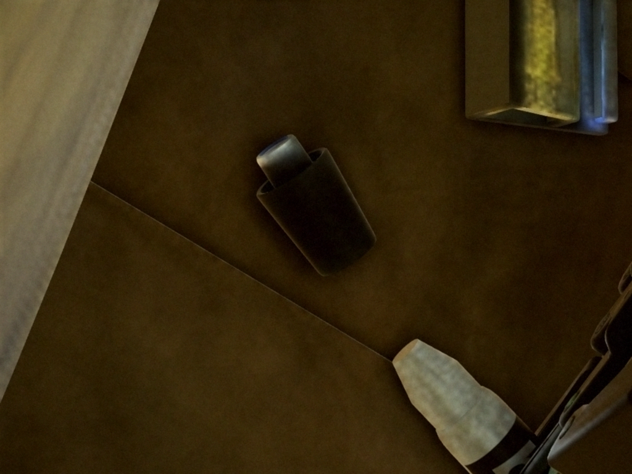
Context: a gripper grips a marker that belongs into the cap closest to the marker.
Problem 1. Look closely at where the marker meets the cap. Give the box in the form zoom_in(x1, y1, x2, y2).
zoom_in(220, 124, 570, 474)
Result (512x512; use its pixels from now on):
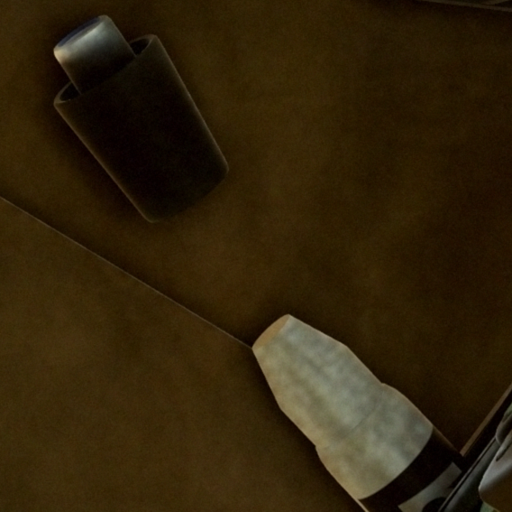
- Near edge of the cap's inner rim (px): (193, 202)
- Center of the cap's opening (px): (187, 192)
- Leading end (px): (270, 332)
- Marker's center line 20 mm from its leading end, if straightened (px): (338, 432)
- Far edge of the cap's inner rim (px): (181, 183)

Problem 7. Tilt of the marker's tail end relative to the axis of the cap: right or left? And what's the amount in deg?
9° right
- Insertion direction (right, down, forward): [-0.55, -0.81, -0.22]

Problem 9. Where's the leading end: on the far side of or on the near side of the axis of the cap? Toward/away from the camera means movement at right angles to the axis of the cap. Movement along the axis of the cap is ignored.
Far side

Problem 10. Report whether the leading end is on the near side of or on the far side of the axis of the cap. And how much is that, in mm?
1.3 mm to the far side
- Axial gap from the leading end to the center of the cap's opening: 26.6 mm

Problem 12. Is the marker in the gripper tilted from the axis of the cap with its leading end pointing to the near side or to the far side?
Far side

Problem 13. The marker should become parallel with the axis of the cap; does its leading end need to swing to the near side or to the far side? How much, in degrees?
5° to the near side
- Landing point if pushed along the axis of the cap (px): (178, 196)
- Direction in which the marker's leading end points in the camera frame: [-0.68, -0.72, -0.12]
